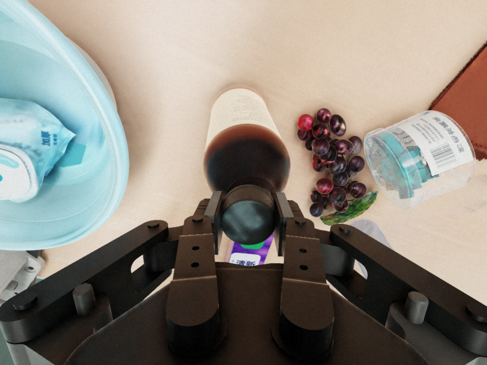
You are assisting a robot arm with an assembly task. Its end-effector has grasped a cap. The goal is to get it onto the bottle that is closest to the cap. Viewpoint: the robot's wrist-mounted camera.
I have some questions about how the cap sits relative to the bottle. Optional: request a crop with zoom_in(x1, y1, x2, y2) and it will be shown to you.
zoom_in(190, 130, 300, 240)
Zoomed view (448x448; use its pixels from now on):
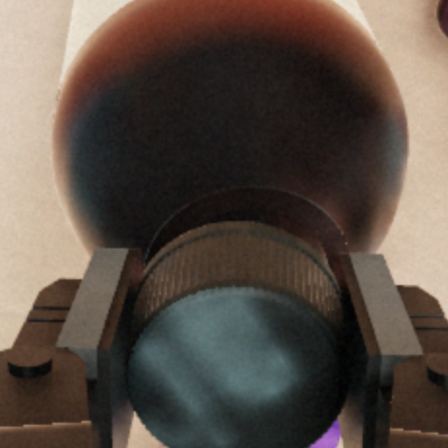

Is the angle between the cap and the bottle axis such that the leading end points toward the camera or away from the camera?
Away

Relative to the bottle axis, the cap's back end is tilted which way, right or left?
Left

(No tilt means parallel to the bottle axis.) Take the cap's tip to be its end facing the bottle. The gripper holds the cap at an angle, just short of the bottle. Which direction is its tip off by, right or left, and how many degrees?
Right, 3.9 degrees
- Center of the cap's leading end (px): (237, 314)
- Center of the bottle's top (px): (247, 276)
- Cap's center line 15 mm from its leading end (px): (237, 372)
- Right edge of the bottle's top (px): (351, 262)
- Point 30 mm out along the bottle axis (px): (267, 415)
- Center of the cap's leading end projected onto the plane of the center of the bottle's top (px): (233, 276)
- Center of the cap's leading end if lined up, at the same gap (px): (253, 314)
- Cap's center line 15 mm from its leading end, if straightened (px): (246, 384)
